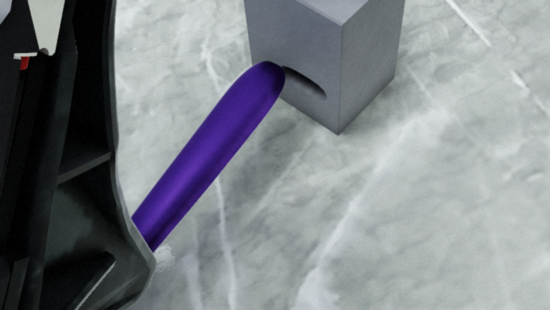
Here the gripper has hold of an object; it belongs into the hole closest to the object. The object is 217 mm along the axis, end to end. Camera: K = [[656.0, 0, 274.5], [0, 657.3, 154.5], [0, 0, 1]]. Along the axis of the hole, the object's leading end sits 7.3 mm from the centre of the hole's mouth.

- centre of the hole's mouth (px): (303, 83)
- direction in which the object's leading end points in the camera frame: [0.53, -0.73, 0.43]
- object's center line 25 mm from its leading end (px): (236, 114)
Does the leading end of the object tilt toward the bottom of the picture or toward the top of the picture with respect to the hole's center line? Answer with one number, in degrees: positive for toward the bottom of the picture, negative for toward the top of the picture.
-8
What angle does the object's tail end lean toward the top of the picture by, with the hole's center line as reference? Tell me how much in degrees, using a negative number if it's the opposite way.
-8
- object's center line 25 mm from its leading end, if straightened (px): (227, 108)
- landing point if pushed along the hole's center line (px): (288, 52)
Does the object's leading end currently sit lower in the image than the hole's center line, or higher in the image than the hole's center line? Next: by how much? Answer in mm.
12 mm higher
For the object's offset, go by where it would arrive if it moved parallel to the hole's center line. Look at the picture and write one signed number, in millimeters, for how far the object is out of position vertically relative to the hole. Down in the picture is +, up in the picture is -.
-12 mm
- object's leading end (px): (275, 65)
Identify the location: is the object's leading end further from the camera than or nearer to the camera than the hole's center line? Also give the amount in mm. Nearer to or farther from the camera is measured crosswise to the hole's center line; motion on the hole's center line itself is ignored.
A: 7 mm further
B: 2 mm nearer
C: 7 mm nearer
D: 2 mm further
C
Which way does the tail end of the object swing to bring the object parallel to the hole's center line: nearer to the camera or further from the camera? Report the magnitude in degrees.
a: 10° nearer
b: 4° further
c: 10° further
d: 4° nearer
b
